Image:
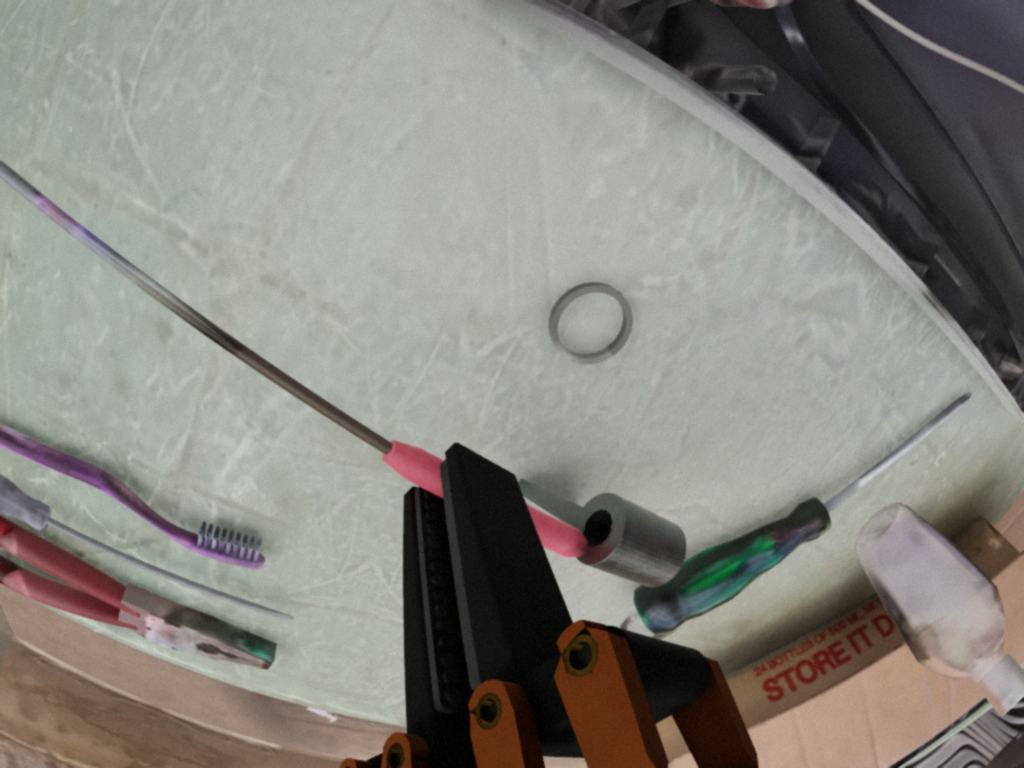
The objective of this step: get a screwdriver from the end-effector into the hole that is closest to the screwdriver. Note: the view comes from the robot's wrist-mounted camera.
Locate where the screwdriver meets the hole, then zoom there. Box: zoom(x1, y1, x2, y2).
zoom(500, 500, 640, 640)
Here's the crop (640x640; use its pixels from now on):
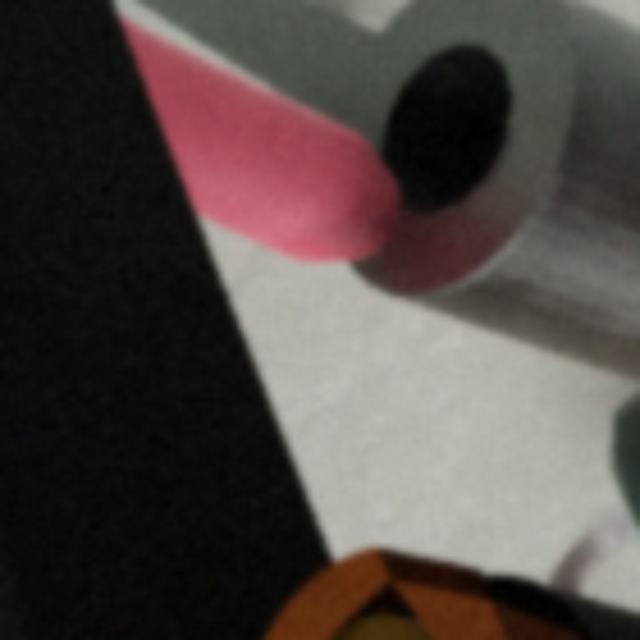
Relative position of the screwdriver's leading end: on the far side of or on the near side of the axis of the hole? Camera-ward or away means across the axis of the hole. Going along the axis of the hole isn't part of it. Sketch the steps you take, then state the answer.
Leading end at (362,214), hole at (444,128)
Gap along the axis ≈ 1.0 mm
Pushed straight in, it lands at (372,218)
Its miss has a component of 30.2 px to the far side
Scale that way ≈ 9.11 px/mm
Offset = 30.2 / 9.11 = 3.3 mm
Answer: far side
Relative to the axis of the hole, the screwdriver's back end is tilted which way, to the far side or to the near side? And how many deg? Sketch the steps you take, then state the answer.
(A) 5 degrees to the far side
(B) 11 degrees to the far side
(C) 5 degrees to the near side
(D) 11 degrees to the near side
Leading end at (362,214)
10 mm back along its center line: (269,167)
If it were straight, that would be at (258,172)
The difference has a component of 7.5 px to the near side
At about 8.8 px/mm, that's 7.5 / 8.8 = 0.9 mm
Its back end leans asin(0.9 / 10) = 5° that way, so its leading end points to the far side
Answer: C
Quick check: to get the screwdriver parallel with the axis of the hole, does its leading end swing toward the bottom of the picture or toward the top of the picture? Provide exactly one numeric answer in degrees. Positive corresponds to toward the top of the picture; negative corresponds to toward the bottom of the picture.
4
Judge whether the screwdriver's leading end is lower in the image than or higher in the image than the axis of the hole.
lower
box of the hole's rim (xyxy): [381, 44, 510, 212]
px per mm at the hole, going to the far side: 9.2
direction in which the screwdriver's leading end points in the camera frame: [0.71, 0.51, 0.48]
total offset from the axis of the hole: 8.5 mm
